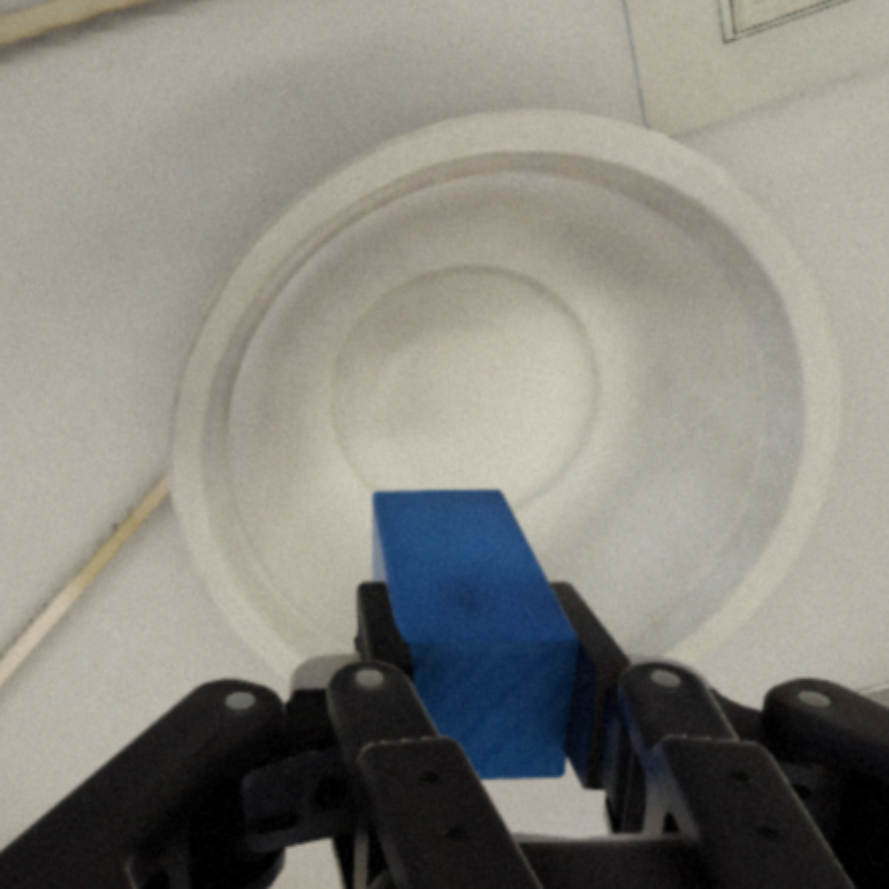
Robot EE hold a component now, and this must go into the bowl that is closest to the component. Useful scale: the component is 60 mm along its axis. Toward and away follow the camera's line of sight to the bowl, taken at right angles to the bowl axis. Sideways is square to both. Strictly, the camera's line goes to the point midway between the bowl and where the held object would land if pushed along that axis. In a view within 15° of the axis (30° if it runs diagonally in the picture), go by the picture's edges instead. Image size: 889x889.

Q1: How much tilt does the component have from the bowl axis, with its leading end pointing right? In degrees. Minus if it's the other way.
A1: -0.3
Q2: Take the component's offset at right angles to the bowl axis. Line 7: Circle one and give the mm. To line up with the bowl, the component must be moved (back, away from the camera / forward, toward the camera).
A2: Forward, toward the camera, 8.5 mm
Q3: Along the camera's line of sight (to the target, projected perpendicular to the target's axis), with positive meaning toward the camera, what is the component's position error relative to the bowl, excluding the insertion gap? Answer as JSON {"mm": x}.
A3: {"mm": -8.5}
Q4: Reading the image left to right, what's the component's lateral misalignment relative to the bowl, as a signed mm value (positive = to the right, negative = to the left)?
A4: -21.2 mm
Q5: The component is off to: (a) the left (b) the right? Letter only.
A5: a
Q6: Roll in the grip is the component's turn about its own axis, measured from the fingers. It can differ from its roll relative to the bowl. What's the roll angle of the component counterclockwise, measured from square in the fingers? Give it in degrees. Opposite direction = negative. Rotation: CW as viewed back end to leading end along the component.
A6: 0.8
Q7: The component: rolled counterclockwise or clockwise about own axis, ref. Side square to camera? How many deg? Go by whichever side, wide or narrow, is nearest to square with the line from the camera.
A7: 17.2 deg clockwise
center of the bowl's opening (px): [502, 470]
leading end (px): [435, 546]
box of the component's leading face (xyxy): [370, 487, 503, 602]
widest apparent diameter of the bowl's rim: 612 px
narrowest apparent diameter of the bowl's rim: 546 px
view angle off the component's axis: 29.0 deg
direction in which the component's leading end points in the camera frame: [-0.02, -0.40, 0.92]
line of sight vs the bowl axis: 26.1 deg
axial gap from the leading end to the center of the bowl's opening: 7.0 mm
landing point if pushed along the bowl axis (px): [431, 533]
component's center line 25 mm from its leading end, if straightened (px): [451, 603]
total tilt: 0.4 deg
